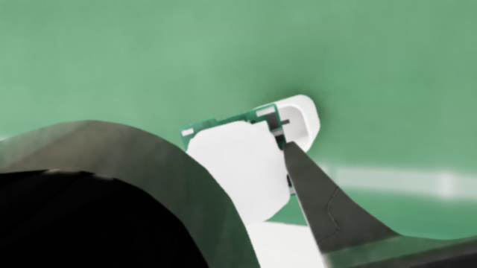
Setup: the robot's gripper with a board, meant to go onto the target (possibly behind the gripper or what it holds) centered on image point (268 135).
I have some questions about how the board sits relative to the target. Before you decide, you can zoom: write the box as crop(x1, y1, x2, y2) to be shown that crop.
crop(170, 0, 400, 230)
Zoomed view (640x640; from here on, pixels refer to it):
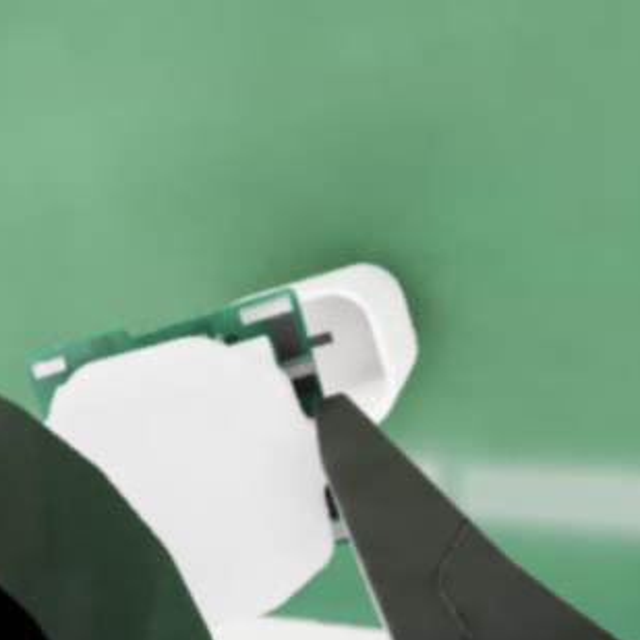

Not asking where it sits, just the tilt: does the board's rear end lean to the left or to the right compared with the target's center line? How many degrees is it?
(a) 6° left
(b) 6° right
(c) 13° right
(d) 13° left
c

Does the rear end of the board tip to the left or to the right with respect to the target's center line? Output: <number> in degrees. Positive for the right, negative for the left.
13

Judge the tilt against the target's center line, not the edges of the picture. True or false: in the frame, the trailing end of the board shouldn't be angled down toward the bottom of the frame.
True

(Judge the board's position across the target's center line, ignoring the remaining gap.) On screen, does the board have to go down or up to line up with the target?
Down

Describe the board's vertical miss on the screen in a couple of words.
Too far up

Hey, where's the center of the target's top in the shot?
(275, 377)

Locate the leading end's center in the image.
(198, 456)

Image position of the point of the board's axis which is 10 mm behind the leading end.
(193, 487)

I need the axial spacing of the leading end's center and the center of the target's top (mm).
61 mm

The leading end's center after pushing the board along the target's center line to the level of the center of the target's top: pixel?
(292, 367)

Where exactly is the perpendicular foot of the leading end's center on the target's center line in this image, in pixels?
(174, 469)

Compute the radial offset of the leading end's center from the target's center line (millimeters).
4 mm
